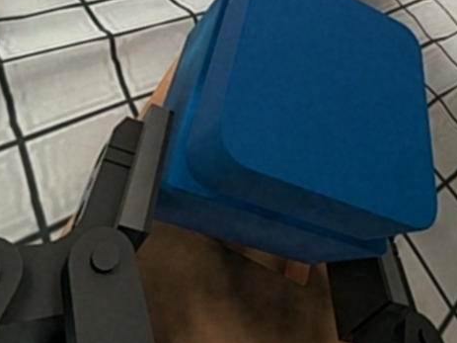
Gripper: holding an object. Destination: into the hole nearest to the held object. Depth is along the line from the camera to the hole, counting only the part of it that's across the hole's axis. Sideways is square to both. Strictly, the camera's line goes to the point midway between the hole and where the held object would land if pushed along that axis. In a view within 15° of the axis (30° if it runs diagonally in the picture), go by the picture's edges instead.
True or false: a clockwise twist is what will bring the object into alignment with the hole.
True
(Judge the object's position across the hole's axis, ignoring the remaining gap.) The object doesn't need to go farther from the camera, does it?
Yes, it does.
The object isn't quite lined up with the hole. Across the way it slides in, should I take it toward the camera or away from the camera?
away
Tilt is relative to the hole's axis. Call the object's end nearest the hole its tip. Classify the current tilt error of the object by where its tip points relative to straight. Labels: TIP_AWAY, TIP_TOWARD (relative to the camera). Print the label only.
TIP_AWAY
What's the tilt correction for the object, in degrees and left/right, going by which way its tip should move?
12° right
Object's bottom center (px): (244, 138)
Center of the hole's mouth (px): (249, 155)
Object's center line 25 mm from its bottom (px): (280, 116)
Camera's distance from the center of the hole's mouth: 17.2 cm
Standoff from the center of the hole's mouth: 16 mm
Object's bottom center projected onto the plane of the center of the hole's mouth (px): (231, 157)
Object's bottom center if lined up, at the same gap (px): (264, 136)
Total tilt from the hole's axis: 12 deg
